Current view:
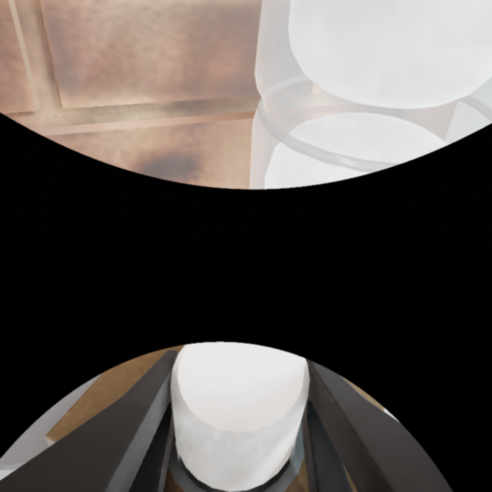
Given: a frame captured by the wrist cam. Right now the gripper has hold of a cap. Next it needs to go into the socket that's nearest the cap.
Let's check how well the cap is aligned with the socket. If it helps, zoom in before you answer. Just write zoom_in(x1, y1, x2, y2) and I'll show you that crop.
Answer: zoom_in(120, 262, 350, 492)
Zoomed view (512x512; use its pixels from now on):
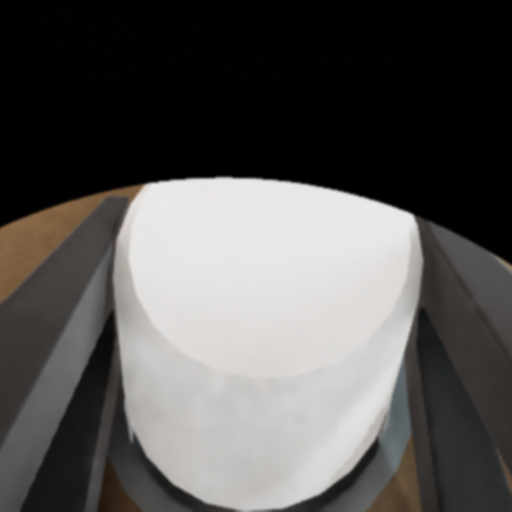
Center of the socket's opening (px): (260, 378)
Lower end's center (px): (260, 360)
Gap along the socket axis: 5.0 mm
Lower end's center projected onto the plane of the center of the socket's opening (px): (259, 380)
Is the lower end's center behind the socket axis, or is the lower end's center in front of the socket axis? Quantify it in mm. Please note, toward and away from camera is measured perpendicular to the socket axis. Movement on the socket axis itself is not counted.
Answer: 0.3 mm in front
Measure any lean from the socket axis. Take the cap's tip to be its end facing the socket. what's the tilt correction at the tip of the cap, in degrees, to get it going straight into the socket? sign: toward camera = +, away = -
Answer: +4°
